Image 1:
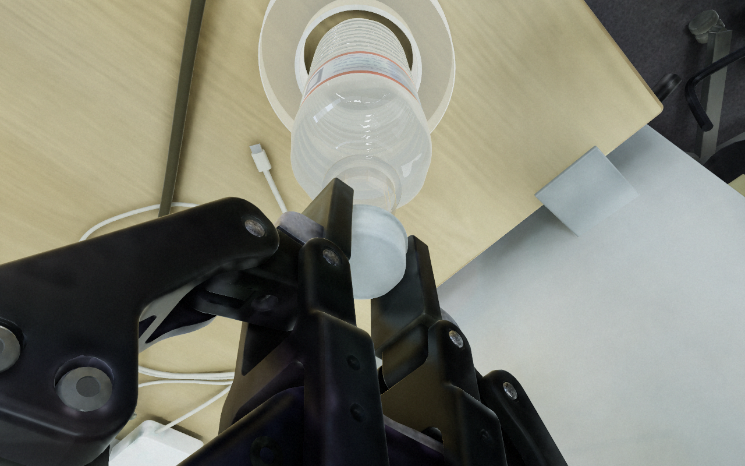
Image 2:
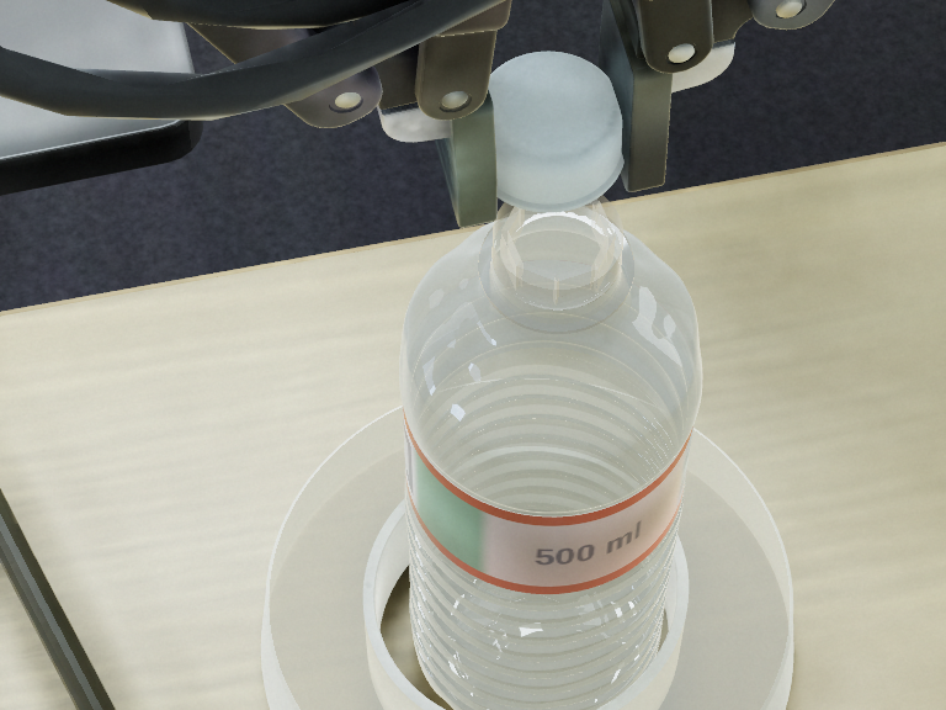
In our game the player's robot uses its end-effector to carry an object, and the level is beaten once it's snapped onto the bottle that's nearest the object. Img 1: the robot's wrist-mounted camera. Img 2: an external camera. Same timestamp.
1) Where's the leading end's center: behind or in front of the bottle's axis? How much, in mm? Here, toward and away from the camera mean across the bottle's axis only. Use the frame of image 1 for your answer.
in front, 3 mm
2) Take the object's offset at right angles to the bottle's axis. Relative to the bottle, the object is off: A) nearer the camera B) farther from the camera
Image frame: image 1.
A
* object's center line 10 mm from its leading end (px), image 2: (548, 115)
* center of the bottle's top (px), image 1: (362, 207)
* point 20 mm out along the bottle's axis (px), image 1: (362, 239)
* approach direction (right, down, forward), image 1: [-0.03, -0.57, 0.82]
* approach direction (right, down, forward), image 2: [0.00, 0.51, 0.86]
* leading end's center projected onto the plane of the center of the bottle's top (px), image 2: (543, 226)
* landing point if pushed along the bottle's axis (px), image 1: (361, 199)
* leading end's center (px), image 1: (361, 243)
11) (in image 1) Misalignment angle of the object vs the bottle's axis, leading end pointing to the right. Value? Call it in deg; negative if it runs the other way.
+2
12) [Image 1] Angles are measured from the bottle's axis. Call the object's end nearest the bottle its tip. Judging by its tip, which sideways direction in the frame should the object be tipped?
Left
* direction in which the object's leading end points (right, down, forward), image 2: [0.01, 0.48, 0.88]
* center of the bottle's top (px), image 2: (558, 233)
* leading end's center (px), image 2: (547, 146)
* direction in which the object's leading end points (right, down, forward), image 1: [0.01, -0.58, 0.82]
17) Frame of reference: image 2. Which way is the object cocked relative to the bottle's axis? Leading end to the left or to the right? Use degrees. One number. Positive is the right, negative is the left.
+1
